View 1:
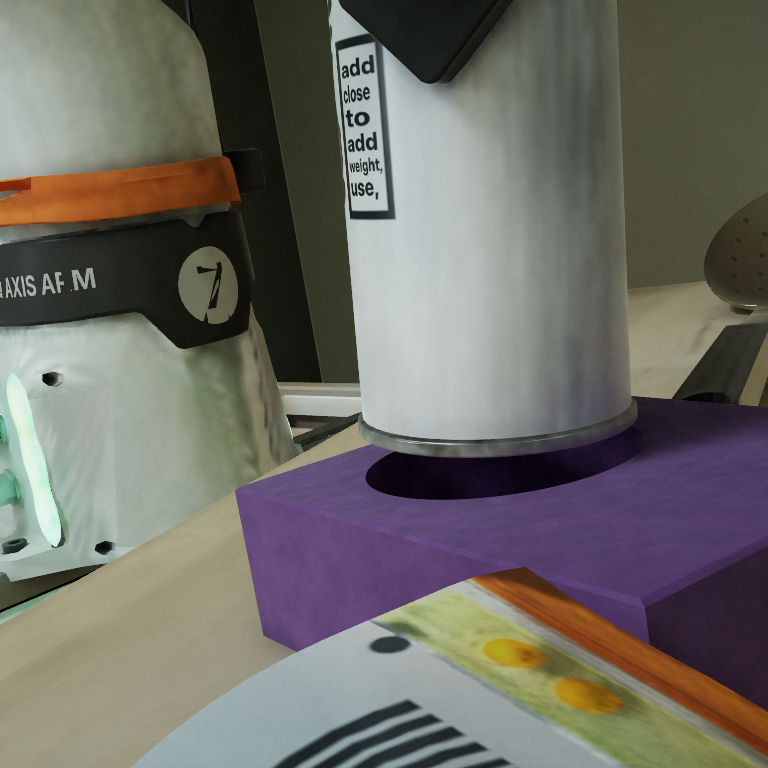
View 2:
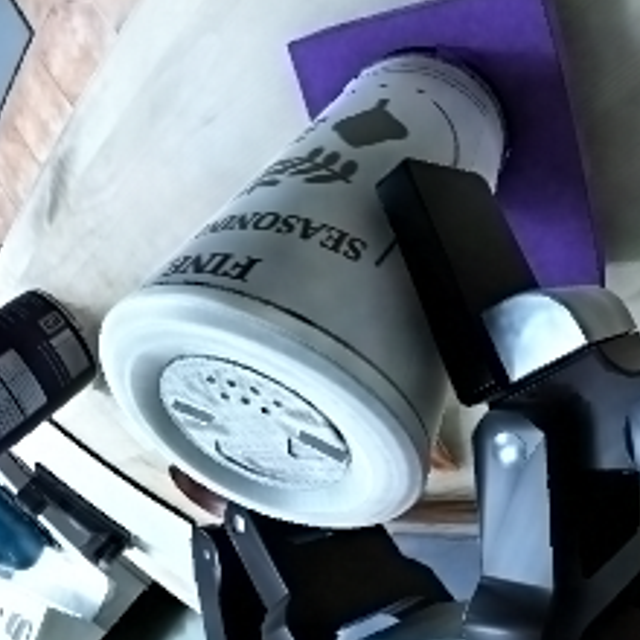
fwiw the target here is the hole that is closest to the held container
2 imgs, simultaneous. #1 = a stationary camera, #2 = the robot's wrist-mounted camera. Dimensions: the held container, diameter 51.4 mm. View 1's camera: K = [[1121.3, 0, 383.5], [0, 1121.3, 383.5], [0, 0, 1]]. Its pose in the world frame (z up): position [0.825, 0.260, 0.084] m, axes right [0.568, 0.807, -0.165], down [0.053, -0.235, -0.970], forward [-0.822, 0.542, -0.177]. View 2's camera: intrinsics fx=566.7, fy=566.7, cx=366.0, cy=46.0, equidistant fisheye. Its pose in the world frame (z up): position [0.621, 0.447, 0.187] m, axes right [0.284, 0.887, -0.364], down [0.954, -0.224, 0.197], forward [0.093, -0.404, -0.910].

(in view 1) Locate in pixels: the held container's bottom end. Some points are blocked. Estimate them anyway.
(496, 420)

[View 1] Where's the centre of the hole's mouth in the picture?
(503, 454)

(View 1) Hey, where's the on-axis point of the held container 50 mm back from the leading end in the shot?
(479, 146)

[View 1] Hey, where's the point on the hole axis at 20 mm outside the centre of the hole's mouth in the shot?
(487, 349)

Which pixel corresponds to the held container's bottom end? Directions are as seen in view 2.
(419, 135)

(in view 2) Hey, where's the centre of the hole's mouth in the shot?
(425, 130)

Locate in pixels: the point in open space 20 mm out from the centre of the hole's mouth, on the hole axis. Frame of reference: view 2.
(405, 155)

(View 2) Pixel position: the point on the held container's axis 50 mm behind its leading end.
(370, 225)

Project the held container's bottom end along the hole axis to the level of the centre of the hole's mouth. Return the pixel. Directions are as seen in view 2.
(425, 128)

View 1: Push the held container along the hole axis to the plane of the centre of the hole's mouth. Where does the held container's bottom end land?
(501, 453)

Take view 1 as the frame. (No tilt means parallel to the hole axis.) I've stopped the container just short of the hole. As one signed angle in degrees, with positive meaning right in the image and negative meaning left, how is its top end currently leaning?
5°

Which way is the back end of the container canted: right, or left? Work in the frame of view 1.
It's canted right.

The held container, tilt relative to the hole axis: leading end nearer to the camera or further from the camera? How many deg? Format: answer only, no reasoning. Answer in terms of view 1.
Further, 1 deg

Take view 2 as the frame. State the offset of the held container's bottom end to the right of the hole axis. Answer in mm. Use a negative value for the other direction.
0
